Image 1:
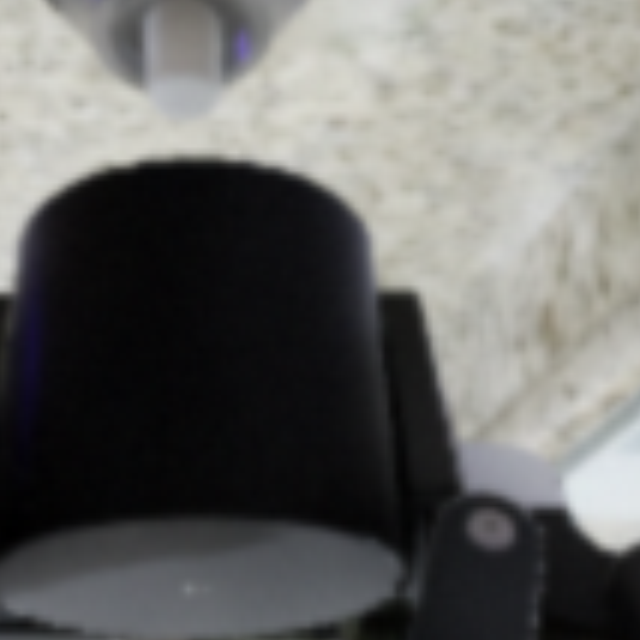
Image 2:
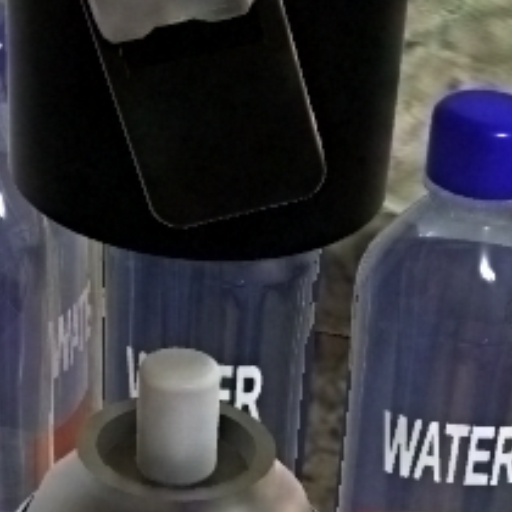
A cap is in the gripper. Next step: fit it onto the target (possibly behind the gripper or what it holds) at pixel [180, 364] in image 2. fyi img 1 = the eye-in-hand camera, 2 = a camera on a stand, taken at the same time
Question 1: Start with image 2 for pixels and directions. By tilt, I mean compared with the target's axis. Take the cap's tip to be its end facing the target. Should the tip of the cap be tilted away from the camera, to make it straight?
No
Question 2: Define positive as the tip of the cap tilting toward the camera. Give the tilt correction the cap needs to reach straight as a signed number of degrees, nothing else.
2
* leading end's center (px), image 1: x=196, y=264
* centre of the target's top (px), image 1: x=184, y=99
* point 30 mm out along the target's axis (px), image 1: x=191, y=258
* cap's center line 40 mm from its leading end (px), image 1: x=197, y=532
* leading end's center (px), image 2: x=200, y=171
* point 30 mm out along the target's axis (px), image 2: x=187, y=172
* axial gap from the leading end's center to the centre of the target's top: 30 mm
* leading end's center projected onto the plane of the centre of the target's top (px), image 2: x=191, y=362
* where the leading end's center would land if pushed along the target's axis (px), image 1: x=189, y=106
